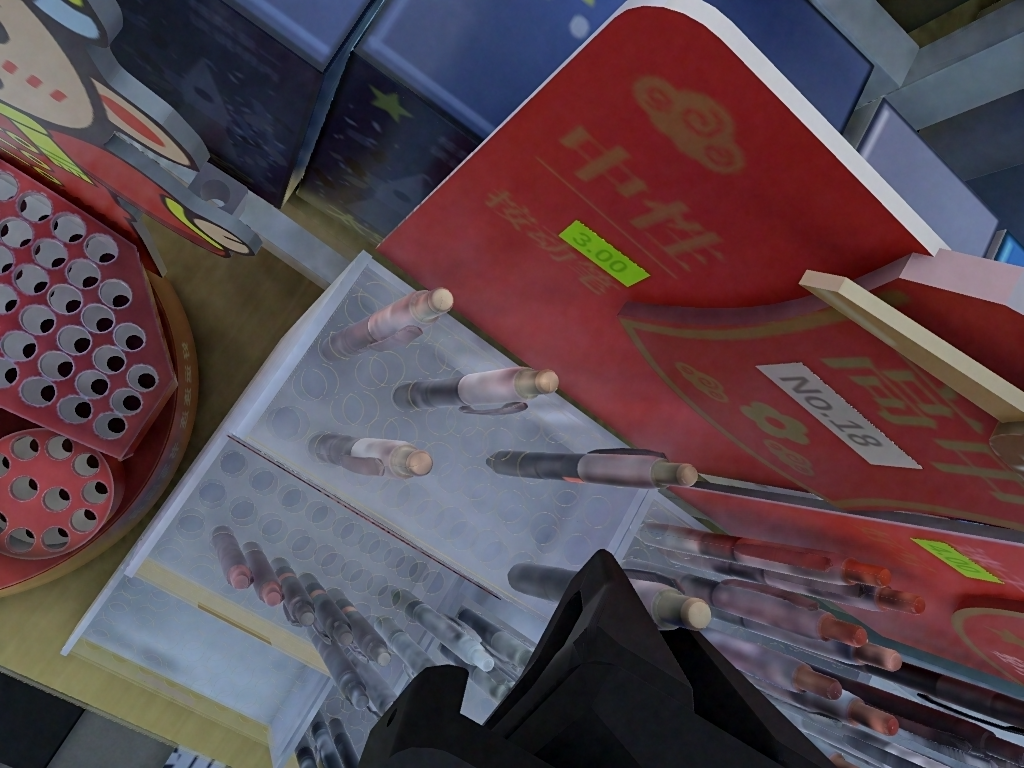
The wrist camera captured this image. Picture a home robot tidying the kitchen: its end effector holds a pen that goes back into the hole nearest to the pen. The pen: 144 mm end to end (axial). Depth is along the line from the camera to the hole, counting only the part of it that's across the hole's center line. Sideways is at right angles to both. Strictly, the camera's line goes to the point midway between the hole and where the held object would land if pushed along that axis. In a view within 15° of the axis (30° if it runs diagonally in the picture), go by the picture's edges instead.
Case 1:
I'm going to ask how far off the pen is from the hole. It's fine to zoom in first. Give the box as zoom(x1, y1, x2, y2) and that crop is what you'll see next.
zoom(450, 530, 560, 640)
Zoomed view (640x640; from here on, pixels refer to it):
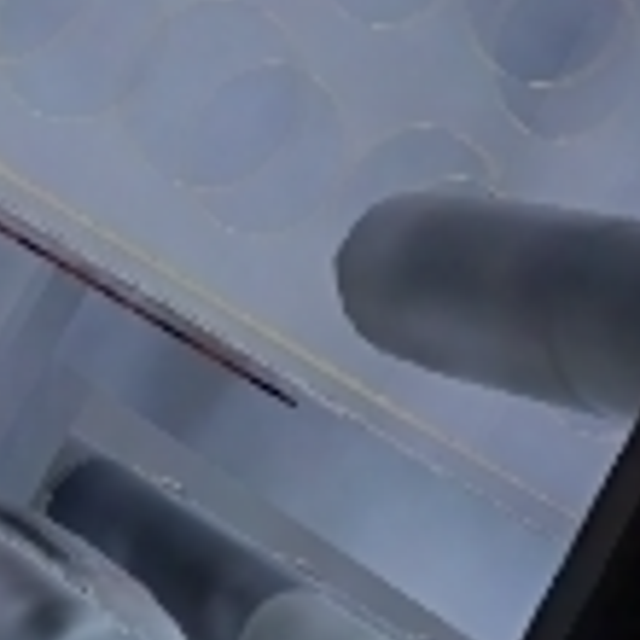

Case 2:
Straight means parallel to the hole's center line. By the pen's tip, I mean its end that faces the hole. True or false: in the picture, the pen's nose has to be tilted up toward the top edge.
True

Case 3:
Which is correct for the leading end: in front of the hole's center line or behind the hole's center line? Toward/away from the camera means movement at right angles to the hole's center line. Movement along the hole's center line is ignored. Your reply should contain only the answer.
In front

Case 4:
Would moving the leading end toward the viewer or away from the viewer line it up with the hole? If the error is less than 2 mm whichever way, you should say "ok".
Away

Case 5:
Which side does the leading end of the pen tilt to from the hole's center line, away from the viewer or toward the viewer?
Away

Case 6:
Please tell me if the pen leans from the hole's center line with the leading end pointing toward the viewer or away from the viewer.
Away

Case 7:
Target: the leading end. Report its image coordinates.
[359, 263]

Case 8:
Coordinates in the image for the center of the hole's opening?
[423, 224]

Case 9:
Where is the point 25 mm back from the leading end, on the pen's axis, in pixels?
[466, 286]

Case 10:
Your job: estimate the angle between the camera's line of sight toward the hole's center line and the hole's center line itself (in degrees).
26°

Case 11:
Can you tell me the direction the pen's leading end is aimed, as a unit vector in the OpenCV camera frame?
[-0.26, 0.19, 0.95]

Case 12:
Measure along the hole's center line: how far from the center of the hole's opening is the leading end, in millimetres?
2.2 mm

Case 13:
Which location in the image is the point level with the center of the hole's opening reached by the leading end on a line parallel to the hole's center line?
[347, 256]
